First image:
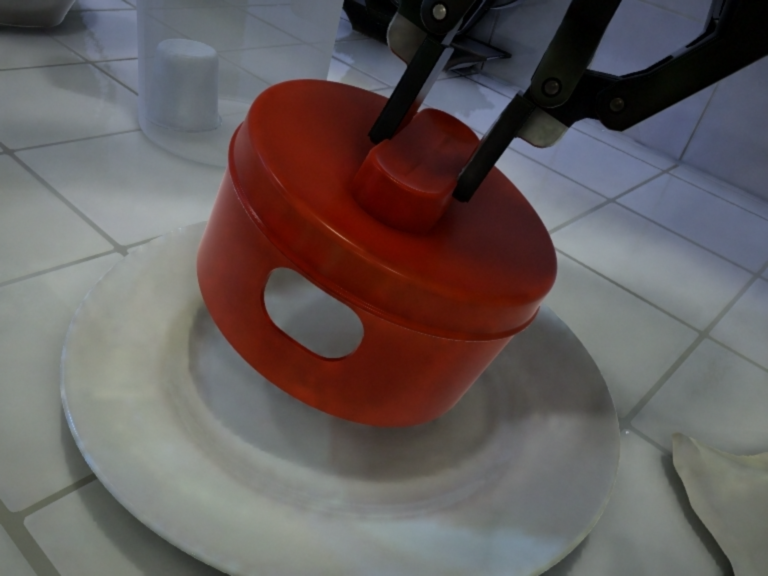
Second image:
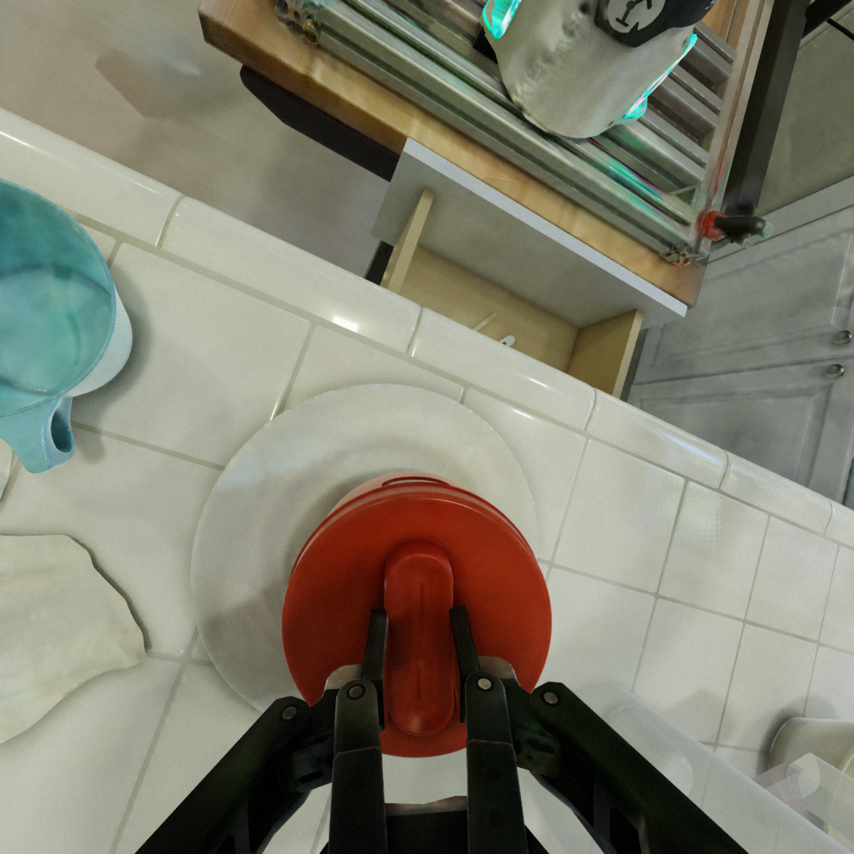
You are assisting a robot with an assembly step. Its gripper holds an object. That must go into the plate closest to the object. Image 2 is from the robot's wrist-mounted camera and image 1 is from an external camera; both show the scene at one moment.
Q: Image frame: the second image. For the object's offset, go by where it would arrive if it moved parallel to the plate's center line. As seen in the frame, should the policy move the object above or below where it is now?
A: Above
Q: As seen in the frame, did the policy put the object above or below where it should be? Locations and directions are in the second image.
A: Below
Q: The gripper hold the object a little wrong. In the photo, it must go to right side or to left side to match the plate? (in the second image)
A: Left side
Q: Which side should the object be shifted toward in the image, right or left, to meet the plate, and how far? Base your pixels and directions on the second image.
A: Left, 10 mm
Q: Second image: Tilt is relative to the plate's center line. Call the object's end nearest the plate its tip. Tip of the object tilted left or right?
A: Right
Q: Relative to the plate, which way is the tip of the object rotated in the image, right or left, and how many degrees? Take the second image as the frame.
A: Right, 14 degrees
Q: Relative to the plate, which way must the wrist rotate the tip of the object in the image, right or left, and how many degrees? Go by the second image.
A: Left, 14 degrees
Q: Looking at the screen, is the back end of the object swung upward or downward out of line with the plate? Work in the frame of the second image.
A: downward
